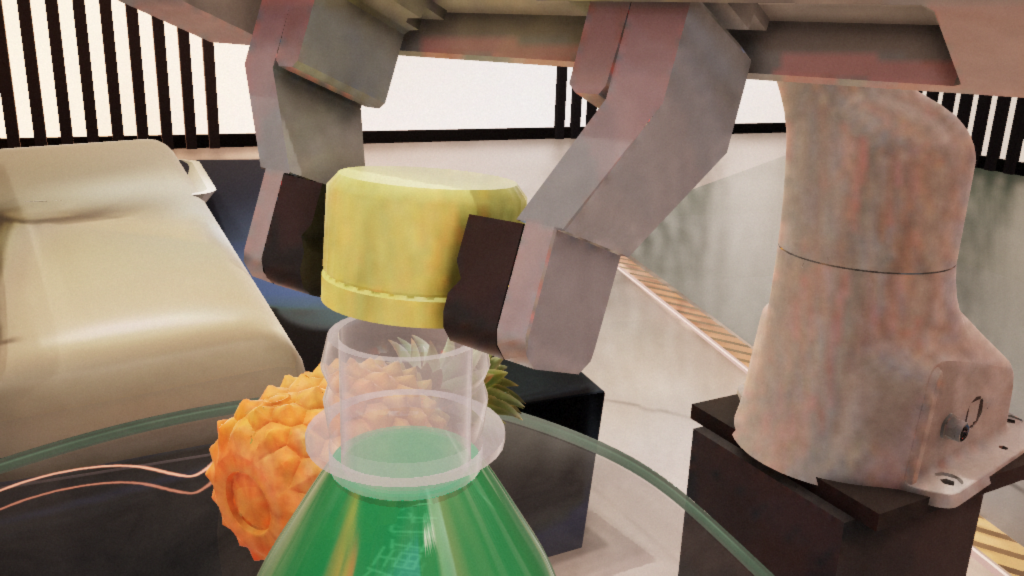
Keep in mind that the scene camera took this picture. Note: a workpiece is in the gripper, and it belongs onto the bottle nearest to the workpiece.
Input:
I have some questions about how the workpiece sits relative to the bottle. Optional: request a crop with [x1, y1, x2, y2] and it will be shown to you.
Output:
[250, 90, 620, 460]
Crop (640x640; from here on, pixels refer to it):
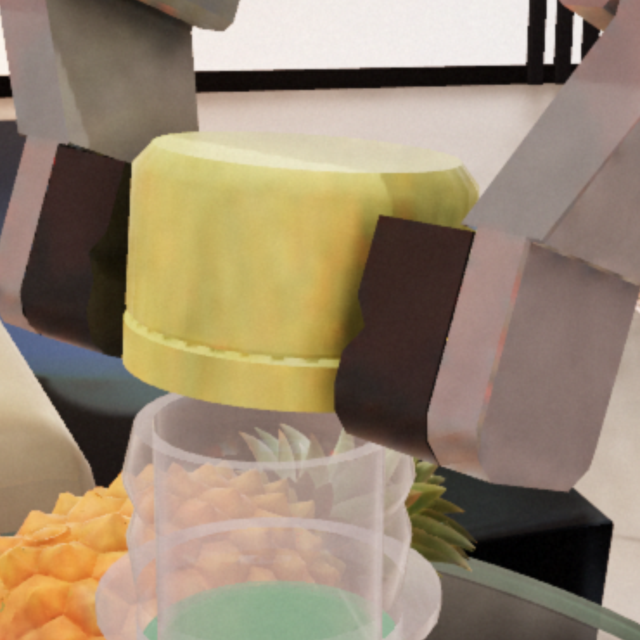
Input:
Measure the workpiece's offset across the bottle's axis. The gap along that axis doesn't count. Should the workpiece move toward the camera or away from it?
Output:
away
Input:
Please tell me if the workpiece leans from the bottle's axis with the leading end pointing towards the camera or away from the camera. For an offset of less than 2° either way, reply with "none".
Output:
Towards
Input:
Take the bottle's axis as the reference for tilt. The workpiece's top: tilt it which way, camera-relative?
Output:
Toward the camera.
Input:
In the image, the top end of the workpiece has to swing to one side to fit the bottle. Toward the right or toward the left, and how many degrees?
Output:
Toward the left, 3°
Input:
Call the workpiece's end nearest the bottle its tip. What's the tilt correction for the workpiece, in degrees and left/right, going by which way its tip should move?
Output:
3° right
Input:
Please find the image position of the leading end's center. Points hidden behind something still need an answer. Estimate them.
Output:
(297, 362)
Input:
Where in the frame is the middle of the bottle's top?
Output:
(270, 419)
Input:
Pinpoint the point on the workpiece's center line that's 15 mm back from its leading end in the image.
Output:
(306, 199)
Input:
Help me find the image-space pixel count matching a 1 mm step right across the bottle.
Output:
10.8
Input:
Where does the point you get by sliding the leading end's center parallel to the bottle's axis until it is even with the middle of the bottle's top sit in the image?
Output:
(297, 427)
